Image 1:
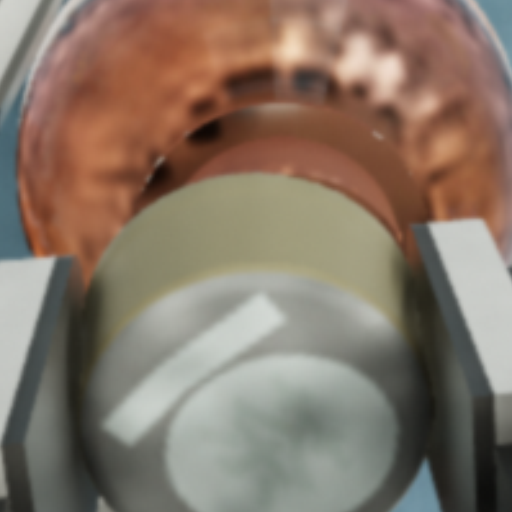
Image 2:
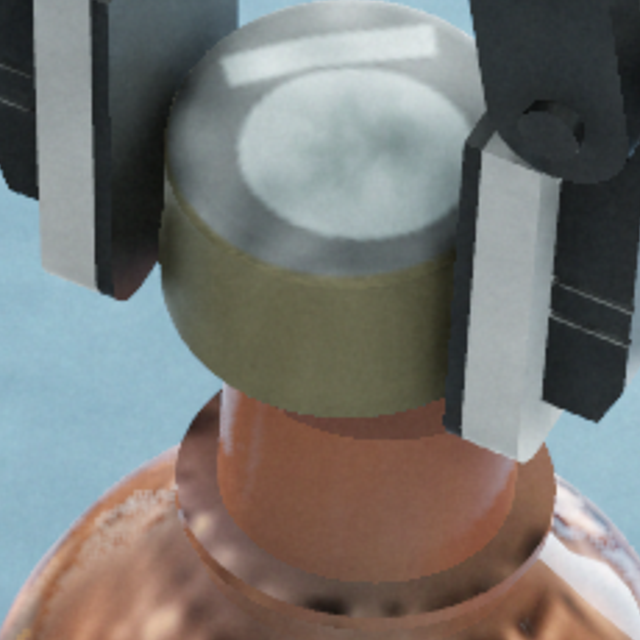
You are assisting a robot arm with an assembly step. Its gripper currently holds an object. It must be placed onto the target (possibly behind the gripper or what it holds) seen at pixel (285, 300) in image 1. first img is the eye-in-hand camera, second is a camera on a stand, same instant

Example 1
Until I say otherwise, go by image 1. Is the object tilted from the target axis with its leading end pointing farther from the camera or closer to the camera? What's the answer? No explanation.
Closer
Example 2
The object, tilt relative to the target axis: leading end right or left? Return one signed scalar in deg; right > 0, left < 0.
-1
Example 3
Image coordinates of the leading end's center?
(253, 325)
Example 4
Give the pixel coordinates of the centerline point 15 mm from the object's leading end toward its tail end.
(257, 412)
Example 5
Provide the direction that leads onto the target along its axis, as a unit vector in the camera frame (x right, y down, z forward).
[-0.11, -0.24, 0.97]
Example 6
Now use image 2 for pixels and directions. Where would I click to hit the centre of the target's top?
(378, 333)
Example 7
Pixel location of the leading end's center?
(349, 269)
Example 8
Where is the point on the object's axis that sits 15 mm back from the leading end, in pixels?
(346, 154)
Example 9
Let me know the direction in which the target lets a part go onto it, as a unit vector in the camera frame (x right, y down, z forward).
[-0.09, 0.72, 0.68]
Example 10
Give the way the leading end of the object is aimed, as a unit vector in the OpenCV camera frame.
[-0.03, 0.61, 0.79]
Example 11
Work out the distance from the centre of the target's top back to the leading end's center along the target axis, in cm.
0.59 cm
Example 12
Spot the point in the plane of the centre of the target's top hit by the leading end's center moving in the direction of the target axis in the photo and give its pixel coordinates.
(345, 321)
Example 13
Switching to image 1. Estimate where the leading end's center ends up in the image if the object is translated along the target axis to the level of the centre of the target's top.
(253, 304)
